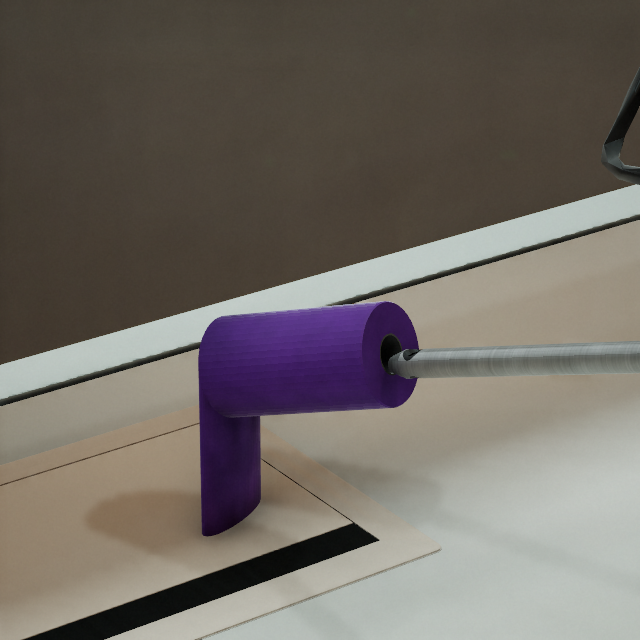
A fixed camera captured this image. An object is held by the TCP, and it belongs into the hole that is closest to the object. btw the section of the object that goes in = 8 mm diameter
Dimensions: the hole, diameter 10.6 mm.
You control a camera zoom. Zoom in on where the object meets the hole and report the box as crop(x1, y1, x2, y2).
crop(340, 300, 480, 440)
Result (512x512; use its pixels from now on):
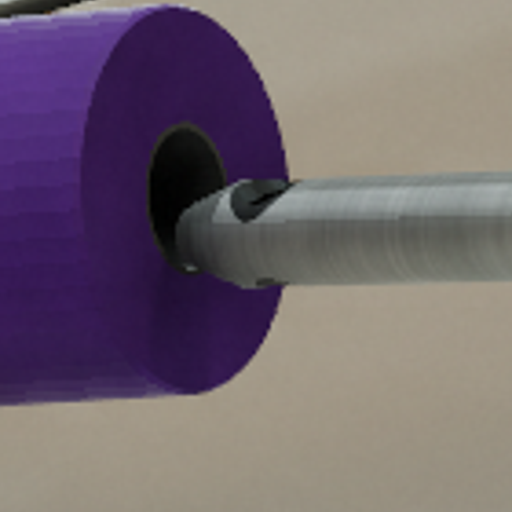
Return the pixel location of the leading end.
(195, 235)
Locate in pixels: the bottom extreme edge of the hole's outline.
(192, 269)
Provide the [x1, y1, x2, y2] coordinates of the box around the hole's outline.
[148, 128, 226, 269]
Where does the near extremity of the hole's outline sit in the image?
(149, 201)
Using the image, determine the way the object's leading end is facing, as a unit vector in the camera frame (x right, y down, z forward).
[-0.65, 0.03, 0.76]
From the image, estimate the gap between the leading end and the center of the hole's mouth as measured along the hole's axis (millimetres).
1.2
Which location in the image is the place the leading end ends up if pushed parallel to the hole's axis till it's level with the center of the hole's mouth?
(181, 236)
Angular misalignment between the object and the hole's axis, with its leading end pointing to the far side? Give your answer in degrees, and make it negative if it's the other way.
15
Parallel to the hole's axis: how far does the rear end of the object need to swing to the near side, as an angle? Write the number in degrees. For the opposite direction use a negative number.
-15
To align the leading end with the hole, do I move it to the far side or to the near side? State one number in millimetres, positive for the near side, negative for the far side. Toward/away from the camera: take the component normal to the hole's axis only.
-1.2
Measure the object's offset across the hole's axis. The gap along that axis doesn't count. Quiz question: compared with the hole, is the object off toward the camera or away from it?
Toward it
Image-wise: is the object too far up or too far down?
Too far down
